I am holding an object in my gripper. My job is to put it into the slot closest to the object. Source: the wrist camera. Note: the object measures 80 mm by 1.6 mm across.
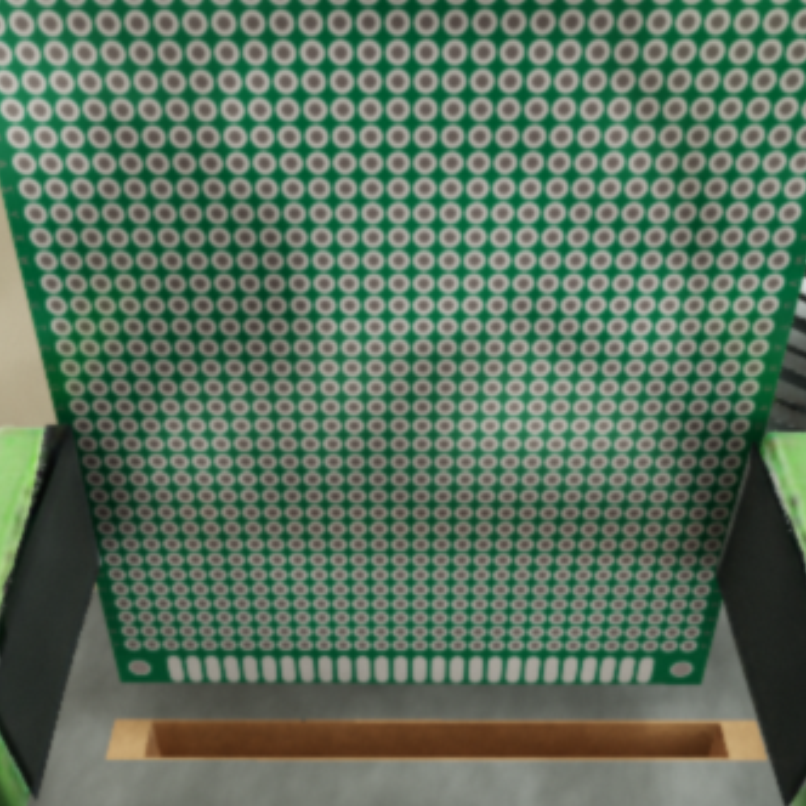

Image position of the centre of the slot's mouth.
(436, 739)
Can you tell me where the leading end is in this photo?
(410, 679)
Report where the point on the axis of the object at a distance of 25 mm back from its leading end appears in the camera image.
(410, 543)
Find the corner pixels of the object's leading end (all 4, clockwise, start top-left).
(123, 674), (698, 676), (700, 684), (121, 683)
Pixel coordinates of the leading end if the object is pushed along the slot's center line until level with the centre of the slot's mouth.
(409, 737)
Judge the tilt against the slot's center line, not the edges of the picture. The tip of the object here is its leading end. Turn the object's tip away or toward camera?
away
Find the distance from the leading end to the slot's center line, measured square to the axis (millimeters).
4
